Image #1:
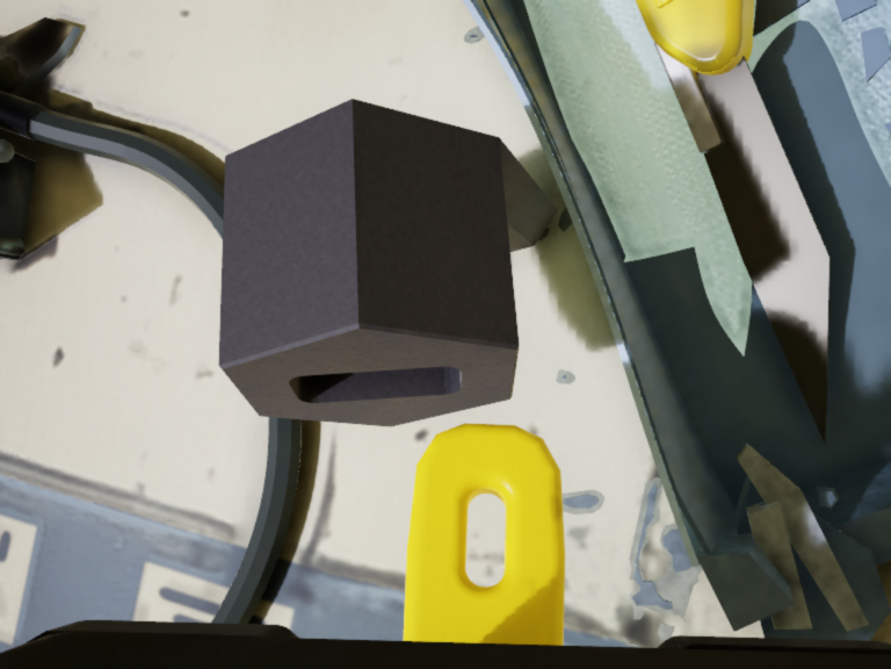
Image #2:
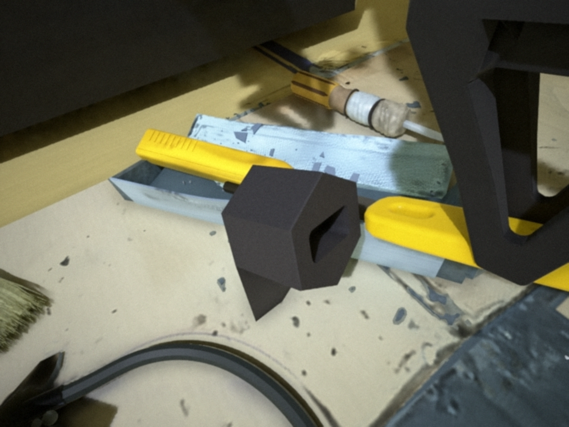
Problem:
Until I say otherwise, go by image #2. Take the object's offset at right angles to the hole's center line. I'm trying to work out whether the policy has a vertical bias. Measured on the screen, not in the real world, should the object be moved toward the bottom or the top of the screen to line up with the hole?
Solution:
Bottom
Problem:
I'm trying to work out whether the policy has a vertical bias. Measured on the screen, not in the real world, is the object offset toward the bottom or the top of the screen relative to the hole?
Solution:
Top
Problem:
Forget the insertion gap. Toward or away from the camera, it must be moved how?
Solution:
Toward the camera
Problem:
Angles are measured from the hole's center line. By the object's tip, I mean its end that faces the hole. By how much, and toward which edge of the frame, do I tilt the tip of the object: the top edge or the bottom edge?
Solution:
3° toward the bottom edge
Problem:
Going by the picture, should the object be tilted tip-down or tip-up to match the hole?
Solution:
tip-down
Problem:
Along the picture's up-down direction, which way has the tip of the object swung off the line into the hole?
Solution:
Upward
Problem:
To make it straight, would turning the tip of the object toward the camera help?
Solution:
Yes
